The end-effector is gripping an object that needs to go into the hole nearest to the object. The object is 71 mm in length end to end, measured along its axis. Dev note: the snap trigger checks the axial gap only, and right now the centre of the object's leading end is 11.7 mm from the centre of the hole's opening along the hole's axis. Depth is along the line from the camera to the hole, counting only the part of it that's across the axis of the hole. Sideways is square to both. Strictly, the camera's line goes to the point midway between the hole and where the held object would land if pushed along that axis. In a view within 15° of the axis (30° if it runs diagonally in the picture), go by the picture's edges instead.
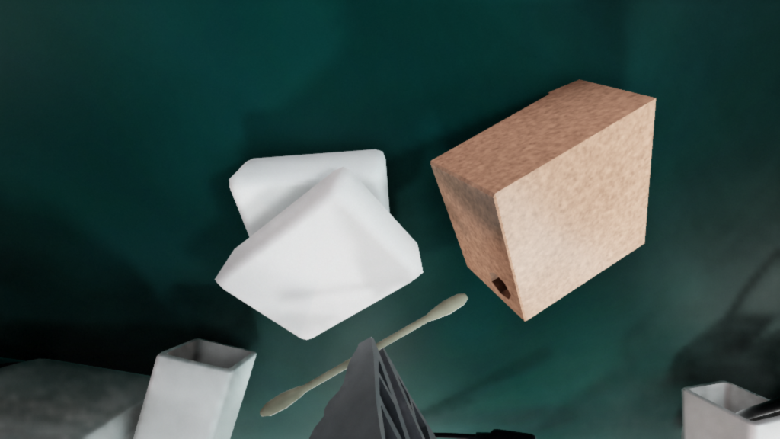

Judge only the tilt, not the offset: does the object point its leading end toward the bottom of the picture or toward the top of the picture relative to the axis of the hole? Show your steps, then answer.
Leading end at (466, 296)
50 mm back along its center line: (324, 377)
If it were straight, that would be at (327, 383)
The difference has a component of 6.9 px toward the top of the picture
At about 3.56 px/mm, that's 6.9 / 3.56 = 1.9 mm
Its back end leans asin(1.9 / 50) = 2° that way, so its leading end points toward the bottom of the picture
Final answer: Down
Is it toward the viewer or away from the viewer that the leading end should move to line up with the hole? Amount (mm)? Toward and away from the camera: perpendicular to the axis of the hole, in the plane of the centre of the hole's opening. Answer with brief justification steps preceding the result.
Leading end at (466, 296), hole at (499, 285)
Gap along the axis ≈ 11.7 mm
Pushed straight in, it lands at (496, 277)
Its miss has a component of 2.4 px toward the viewer
Scale that way ≈ 0.92 px/mm
Offset = 2.4 / 0.92 = 2.6 mm
Final answer: 2.6 mm away
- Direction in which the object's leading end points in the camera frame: [0.88, -0.47, 0.08]
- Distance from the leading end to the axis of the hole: 3.7 mm
